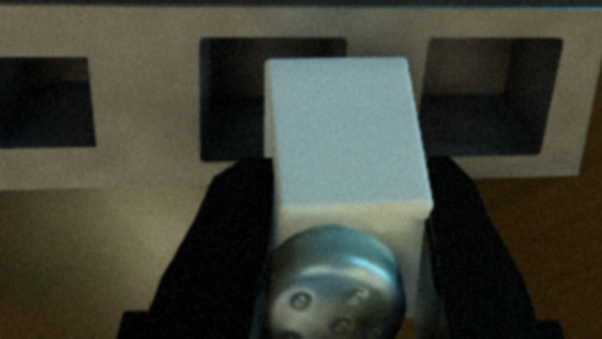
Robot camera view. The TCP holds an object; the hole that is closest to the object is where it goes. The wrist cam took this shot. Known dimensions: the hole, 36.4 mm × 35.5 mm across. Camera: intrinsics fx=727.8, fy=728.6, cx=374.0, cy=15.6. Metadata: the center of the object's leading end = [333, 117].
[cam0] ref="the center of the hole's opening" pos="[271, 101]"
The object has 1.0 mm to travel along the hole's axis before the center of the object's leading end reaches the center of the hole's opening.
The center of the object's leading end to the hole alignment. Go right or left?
left
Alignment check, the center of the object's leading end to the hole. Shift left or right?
left
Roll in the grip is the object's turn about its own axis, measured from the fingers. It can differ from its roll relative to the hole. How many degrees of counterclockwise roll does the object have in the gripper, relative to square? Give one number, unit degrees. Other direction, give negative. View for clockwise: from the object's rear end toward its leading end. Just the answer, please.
1
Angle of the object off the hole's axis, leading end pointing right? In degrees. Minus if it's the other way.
1
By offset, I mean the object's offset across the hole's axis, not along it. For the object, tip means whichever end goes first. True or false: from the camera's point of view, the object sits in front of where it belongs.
False
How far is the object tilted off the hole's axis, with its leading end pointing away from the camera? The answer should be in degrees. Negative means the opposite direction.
0
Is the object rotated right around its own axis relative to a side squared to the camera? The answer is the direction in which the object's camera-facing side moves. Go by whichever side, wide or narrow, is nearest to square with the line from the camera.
yes
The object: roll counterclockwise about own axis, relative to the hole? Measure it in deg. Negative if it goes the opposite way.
1
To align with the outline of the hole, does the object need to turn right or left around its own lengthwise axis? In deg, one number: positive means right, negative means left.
1
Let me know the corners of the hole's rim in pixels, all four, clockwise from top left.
[195, 37], [346, 37], [340, 159], [200, 162]
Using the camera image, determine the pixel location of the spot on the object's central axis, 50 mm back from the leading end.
[347, 253]
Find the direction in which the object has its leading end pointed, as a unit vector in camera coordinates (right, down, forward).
[-0.10, -0.40, 0.91]
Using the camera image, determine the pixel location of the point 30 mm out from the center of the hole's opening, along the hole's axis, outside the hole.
[271, 171]
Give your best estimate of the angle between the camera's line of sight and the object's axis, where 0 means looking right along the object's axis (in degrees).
31°
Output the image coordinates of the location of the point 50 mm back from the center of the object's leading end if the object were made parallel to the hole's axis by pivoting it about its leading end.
[353, 252]
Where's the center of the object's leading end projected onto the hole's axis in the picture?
[271, 103]
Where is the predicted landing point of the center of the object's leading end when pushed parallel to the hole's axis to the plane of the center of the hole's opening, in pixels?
[333, 115]
